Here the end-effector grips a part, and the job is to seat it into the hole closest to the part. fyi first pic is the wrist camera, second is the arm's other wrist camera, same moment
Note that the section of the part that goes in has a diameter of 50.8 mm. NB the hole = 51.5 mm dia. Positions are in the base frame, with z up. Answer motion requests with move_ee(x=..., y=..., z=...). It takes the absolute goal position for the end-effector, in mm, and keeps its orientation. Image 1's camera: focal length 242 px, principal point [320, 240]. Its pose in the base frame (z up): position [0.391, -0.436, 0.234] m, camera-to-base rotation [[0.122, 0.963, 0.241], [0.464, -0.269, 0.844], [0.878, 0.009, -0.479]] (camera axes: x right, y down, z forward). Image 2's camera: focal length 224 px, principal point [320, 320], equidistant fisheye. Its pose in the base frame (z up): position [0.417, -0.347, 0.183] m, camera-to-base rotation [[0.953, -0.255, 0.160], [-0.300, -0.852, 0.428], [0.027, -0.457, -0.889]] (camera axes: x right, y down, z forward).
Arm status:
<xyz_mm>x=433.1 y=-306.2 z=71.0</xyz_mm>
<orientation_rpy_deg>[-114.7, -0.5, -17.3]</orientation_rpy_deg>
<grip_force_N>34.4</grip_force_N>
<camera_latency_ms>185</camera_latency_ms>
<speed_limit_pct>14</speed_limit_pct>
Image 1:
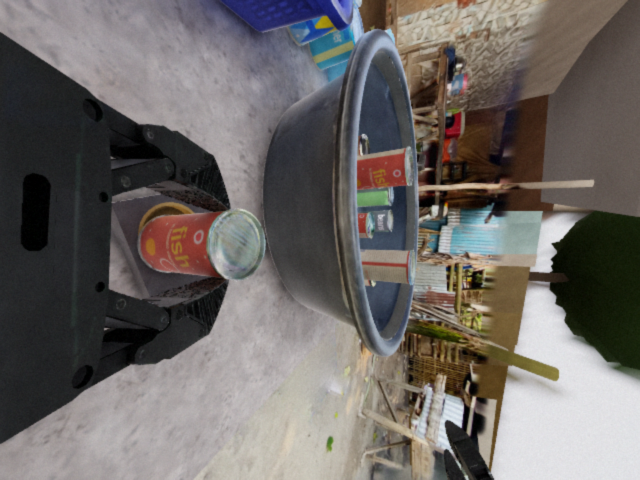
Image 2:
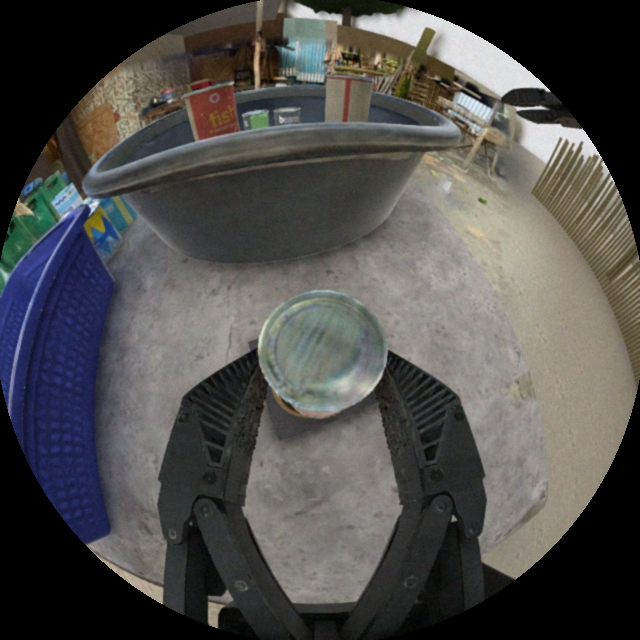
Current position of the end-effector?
x=433.1 y=-306.2 z=71.0

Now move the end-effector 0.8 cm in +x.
move_ee(x=441.1, y=-306.2, z=71.0)

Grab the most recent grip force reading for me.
34.4 N

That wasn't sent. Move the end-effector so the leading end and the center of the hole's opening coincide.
move_ee(x=426.1, y=-300.2, z=70.7)
